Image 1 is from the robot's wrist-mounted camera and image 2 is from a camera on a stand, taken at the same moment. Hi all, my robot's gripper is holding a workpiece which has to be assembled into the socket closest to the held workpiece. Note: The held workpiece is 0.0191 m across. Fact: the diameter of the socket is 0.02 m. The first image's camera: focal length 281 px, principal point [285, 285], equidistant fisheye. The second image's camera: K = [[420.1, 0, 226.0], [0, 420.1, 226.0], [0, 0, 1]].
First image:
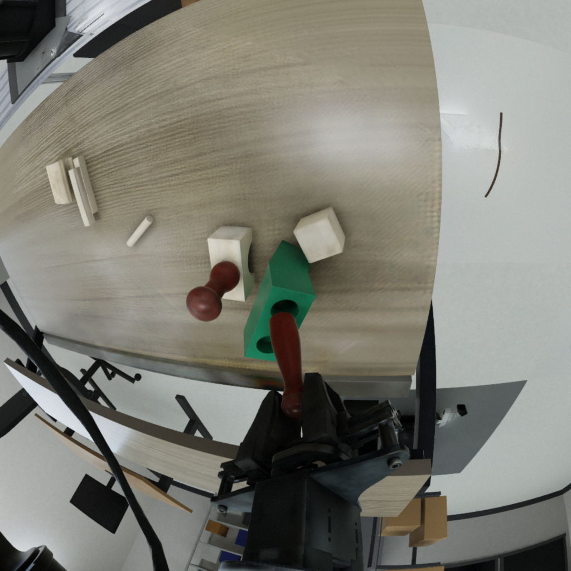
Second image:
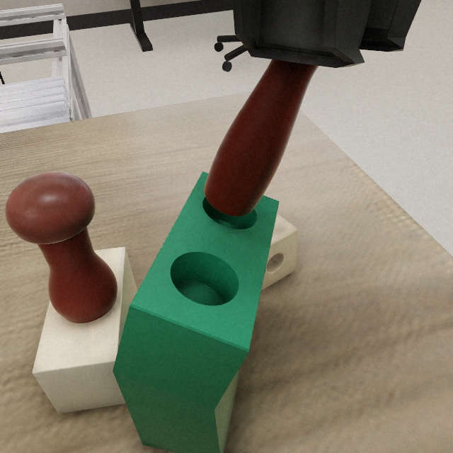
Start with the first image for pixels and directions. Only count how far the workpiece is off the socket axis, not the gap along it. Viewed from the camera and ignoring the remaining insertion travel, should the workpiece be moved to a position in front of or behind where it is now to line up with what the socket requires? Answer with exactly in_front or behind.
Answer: in_front
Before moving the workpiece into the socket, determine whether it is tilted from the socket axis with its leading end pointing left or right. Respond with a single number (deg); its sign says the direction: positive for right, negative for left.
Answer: -0.3
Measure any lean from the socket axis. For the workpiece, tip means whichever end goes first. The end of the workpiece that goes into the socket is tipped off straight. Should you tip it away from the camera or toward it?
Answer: away
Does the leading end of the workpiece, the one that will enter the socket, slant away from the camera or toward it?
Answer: toward
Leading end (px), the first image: [281, 320]
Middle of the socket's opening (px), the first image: [284, 310]
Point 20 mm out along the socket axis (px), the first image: [288, 330]
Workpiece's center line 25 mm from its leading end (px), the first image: [287, 349]
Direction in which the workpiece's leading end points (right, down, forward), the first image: [-0.15, -0.66, 0.74]
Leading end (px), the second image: [229, 197]
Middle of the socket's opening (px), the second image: [230, 209]
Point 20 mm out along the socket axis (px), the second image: [249, 162]
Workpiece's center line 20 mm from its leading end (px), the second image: [251, 151]
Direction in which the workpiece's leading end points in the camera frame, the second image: [-0.33, 0.65, 0.68]
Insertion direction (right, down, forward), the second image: [-0.30, 0.74, 0.60]
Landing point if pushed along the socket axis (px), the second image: [223, 213]
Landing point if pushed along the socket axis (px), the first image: [280, 313]
